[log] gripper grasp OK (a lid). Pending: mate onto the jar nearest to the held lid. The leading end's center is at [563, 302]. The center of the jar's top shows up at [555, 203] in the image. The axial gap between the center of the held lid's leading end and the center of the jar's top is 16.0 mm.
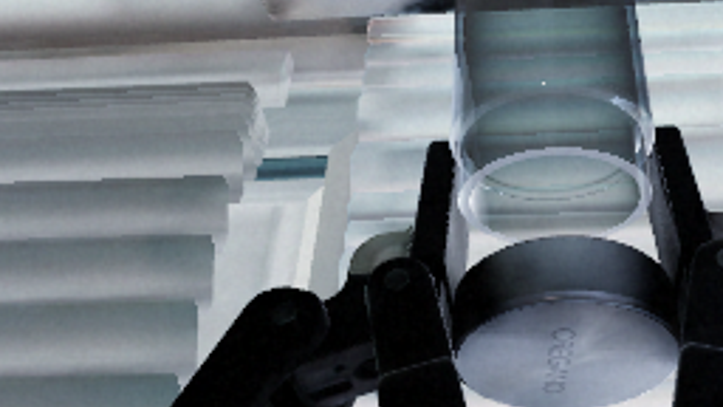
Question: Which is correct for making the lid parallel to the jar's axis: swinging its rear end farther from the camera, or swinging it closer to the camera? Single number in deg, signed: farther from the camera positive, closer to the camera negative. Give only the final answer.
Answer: 11
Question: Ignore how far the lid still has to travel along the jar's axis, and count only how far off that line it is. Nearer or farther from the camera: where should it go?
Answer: nearer
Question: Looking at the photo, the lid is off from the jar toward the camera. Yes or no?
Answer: No
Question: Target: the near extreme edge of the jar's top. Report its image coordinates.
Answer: [552, 147]
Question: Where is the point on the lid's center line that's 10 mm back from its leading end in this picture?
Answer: [566, 346]
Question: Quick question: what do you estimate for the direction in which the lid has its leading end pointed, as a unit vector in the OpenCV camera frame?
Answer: [-0.02, -0.74, 0.67]
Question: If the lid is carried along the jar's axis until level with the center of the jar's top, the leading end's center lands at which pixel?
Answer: [559, 233]
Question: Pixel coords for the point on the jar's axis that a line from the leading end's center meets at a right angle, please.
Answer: [559, 277]
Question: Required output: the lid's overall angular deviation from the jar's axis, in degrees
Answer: 11
